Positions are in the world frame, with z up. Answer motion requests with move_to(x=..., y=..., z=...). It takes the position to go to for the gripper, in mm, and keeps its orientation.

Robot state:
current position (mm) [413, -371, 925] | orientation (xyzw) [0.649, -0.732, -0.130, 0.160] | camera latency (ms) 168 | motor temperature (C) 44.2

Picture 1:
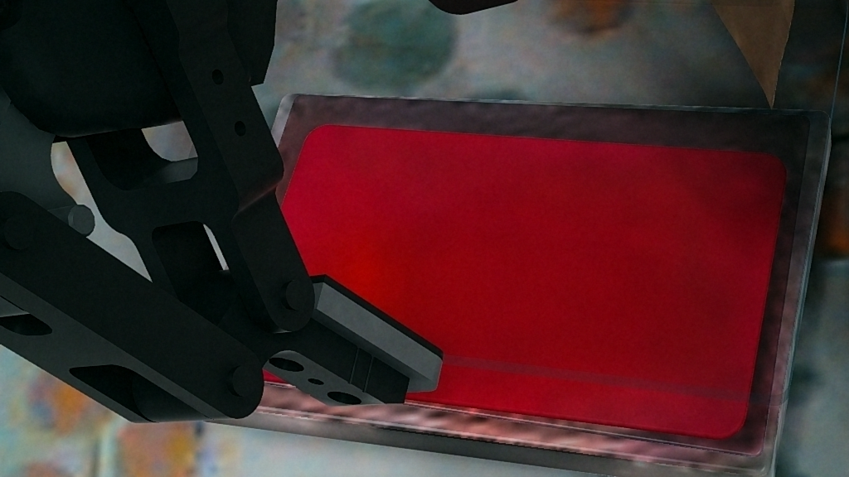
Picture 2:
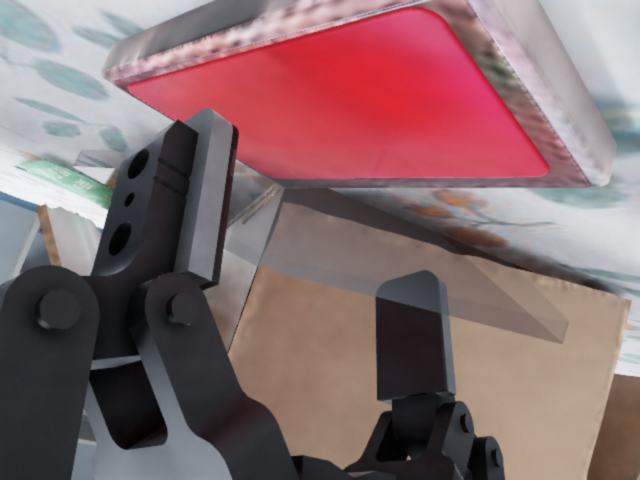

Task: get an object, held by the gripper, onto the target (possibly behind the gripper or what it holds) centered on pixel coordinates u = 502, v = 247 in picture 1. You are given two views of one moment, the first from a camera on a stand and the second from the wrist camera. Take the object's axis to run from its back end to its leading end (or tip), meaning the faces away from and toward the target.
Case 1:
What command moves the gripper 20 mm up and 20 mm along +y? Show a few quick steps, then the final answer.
Now at [413, -371, 925]
Move by [0, 20, 20]
x: 413 + 0 = 413
y: -371 + 20 = -351
z: 925 + 20 = 945
Answer: move_to(x=413, y=-351, z=945)
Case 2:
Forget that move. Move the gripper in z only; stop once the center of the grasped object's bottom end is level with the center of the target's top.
move_to(x=413, y=-371, z=898)
